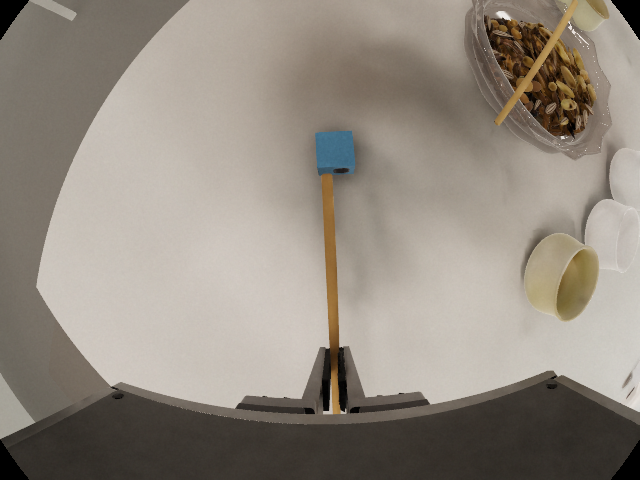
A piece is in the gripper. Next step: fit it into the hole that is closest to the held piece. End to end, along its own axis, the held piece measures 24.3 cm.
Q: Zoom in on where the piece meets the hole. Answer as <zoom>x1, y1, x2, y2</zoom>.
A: <zoom>270, 130, 370, 230</zoom>
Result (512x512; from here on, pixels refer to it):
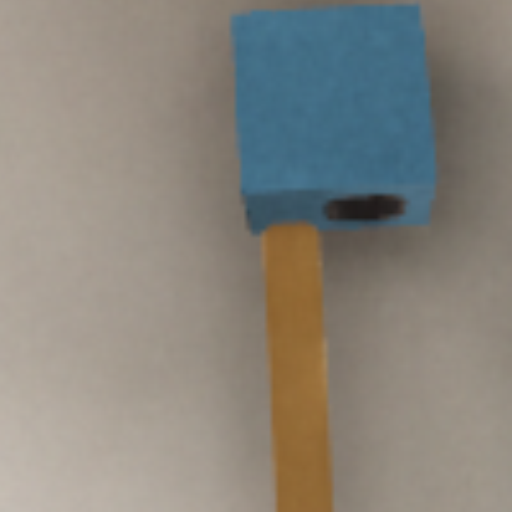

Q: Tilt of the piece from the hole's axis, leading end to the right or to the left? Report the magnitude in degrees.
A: 0°

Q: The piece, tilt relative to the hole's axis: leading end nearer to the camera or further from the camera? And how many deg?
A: Nearer, 3°

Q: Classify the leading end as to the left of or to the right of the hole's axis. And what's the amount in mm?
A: Left, 9.5 mm

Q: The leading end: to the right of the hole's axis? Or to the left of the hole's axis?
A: Left

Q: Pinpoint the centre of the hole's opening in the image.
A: [365, 208]

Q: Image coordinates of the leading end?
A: [290, 228]

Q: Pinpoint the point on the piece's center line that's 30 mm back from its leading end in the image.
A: [303, 471]

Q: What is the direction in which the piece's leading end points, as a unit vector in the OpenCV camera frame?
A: [-0.05, -1.00, 0.00]

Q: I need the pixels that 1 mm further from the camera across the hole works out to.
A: 2.5

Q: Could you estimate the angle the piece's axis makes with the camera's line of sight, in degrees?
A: 76°

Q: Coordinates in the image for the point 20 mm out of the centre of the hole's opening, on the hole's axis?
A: [376, 362]

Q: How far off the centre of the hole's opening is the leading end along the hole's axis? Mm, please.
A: 3.2 mm

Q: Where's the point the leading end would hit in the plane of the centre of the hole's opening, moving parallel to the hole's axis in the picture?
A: [289, 204]

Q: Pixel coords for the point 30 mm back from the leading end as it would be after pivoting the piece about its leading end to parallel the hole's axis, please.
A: [304, 469]

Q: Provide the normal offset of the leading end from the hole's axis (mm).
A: 10.1 mm

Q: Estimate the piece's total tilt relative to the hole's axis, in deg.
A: 3°
